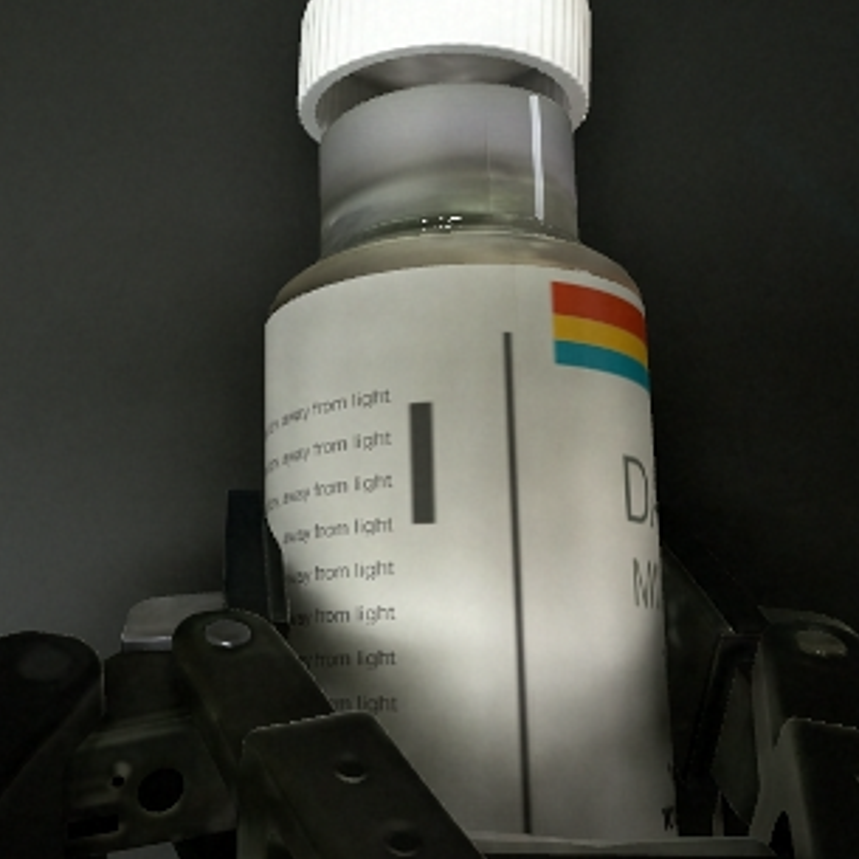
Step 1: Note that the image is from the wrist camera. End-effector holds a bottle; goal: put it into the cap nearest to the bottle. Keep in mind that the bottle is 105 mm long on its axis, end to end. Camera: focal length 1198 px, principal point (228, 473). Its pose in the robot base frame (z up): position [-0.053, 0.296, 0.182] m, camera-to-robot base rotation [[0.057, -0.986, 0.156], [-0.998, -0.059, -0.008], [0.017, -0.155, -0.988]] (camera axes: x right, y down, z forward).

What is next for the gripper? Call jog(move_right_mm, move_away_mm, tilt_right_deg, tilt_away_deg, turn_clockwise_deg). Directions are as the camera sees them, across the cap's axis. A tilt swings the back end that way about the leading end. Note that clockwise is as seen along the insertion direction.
jog(-0.6, -1.9, -3, 1, 0)

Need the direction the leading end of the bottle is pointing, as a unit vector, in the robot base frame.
[1.00, 0.05, -0.03]

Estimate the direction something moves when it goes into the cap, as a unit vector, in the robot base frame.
[1.00, 0.00, 0.00]

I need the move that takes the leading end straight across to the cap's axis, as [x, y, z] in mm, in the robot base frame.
[0.0, 0.9, 1.7]
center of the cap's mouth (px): (440, 115)
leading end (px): (443, 144)
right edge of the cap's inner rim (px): (570, 113)
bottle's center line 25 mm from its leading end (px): (449, 315)
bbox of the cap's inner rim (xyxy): [315, 52, 569, 167]
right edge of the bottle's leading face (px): (571, 135)
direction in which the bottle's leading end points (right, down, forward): [0.00, -0.98, 0.18]
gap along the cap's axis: 3 mm
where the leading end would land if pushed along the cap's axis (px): (444, 121)
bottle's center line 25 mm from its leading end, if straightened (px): (438, 316)
